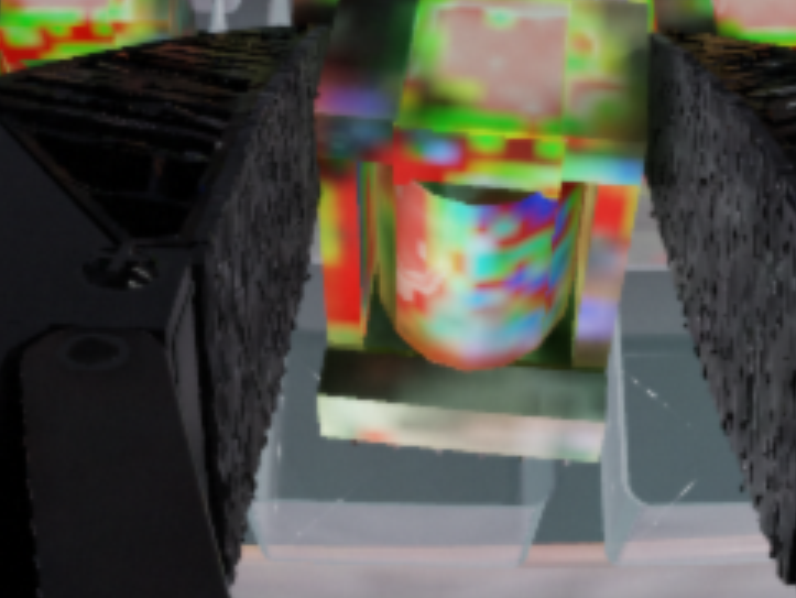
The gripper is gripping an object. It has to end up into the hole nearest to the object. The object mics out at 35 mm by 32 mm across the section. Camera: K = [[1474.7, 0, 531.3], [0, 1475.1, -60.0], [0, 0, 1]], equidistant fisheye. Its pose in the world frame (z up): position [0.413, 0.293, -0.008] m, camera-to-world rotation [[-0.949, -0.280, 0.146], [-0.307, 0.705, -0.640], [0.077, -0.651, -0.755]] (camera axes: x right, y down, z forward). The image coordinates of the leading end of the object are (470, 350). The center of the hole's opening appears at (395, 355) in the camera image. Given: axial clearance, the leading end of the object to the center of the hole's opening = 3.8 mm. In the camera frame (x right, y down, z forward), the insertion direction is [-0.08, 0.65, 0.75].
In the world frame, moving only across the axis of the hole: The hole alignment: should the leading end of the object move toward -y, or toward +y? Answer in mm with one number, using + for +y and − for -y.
2
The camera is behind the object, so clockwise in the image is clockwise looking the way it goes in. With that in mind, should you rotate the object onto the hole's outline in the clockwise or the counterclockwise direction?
Rotate it in the counterclockwise direction.
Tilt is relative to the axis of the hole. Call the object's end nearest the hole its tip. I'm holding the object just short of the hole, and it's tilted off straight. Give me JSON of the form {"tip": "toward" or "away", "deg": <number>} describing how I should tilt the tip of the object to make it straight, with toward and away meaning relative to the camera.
{"tip": "away", "deg": 9}
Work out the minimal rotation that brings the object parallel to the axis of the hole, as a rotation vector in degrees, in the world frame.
[-8, -3, 0]
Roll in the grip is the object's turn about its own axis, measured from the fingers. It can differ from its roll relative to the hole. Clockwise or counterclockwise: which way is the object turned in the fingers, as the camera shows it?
clockwise
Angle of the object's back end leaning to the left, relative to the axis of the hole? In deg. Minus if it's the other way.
1
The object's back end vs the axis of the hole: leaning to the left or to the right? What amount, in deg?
left, 1 deg
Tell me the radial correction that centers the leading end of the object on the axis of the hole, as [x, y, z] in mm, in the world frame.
[9.2, 2.4, 0.0]
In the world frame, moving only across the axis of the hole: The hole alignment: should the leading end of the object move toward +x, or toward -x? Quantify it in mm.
+x, 9 mm
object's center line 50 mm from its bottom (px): (486, 70)
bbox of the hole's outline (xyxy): [225, 214, 558, 506]
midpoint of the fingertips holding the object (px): (484, 72)
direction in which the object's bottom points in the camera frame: [-0.06, 0.76, 0.64]
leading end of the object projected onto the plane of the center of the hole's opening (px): (469, 362)
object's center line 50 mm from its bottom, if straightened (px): (492, 132)
